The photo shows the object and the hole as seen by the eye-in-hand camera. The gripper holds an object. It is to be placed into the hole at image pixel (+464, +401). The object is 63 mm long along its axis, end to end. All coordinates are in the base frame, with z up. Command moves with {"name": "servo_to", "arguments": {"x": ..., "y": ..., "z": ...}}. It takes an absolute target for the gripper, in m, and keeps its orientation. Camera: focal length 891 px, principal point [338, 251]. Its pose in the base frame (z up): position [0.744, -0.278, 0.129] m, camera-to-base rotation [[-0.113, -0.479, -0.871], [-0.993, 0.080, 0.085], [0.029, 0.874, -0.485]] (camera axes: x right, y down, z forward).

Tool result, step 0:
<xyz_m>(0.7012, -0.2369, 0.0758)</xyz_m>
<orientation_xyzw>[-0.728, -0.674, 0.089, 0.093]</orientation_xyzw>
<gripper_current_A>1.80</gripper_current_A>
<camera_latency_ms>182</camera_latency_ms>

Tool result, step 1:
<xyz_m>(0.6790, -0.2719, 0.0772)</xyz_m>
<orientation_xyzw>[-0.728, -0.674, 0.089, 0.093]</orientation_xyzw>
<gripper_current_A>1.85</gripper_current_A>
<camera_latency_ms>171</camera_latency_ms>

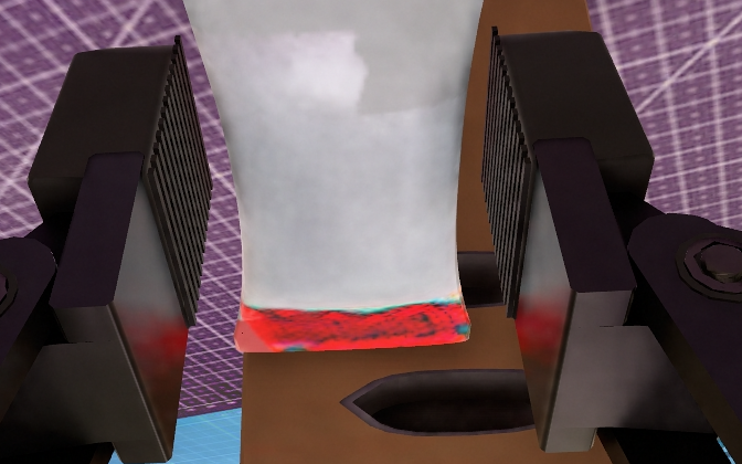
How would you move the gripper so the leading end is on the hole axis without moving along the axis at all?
{"name": "servo_to", "arguments": {"x": 0.6776, "y": -0.2874, "z": 0.0769}}
